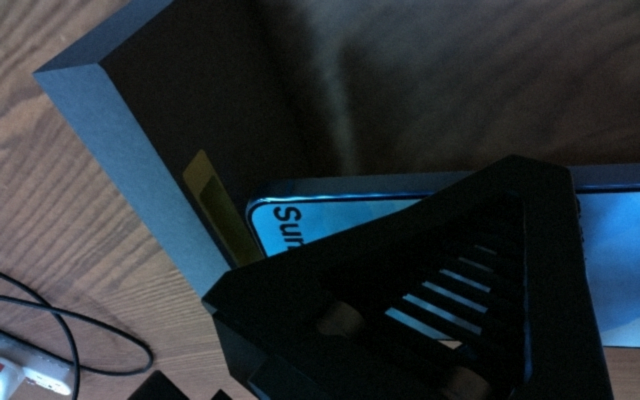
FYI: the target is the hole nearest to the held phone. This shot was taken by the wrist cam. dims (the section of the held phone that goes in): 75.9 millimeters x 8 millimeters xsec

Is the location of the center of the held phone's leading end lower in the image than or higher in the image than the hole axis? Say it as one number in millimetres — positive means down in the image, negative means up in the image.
0

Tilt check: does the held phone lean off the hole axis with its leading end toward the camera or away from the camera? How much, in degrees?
Toward, 9 degrees

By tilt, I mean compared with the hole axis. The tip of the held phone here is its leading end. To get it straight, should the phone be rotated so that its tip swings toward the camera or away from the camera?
Away from the camera

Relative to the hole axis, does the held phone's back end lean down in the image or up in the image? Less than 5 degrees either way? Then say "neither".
neither

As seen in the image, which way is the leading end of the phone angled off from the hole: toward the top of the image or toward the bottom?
bottom

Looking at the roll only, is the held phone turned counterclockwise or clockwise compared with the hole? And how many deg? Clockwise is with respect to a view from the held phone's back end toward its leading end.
Counterclockwise, 2 degrees

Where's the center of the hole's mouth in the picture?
(254, 268)

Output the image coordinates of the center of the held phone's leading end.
(274, 269)

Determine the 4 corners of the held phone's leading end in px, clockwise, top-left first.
(247, 191), (299, 311), (295, 329), (240, 211)

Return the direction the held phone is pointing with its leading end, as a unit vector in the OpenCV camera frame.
[-0.97, 0.03, 0.24]

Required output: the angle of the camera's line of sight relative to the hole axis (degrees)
59 degrees

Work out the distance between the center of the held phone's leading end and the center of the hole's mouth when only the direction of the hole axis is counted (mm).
8 mm

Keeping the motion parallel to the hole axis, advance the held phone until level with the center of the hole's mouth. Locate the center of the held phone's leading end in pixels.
(254, 268)

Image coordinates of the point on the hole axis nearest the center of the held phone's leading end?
(274, 269)

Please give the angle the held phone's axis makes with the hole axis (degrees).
10 degrees
